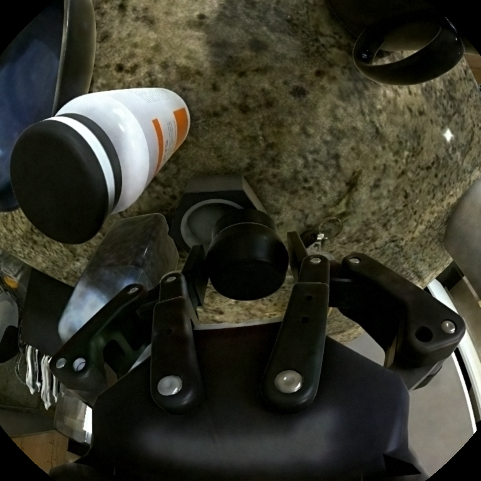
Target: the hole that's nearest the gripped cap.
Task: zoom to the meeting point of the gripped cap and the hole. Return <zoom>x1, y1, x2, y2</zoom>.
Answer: <zoom>100, 120, 330, 350</zoom>
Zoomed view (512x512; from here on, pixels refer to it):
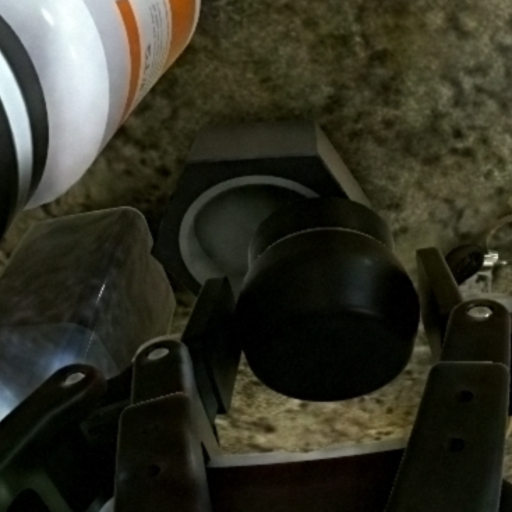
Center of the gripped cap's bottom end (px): [321, 255]
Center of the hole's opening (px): [261, 248]
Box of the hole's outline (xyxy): [187, 184, 336, 301]
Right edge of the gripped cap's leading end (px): [393, 255]
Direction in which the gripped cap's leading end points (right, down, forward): [-0.05, -0.69, 0.72]
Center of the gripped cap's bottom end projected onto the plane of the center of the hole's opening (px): [321, 250]
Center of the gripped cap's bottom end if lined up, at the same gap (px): [260, 254]
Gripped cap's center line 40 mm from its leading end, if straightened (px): [329, 351]

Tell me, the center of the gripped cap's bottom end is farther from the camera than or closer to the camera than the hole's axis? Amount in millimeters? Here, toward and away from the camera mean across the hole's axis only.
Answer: Farther, 1 mm

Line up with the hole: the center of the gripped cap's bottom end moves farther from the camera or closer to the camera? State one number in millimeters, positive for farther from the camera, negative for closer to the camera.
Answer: -1

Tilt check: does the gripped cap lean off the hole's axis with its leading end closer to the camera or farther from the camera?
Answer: Closer

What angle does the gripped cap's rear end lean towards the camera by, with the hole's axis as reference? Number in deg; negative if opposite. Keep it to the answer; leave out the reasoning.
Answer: -4

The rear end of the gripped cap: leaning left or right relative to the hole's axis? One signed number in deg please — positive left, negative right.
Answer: -1

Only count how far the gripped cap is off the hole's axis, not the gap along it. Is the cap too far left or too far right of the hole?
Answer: right
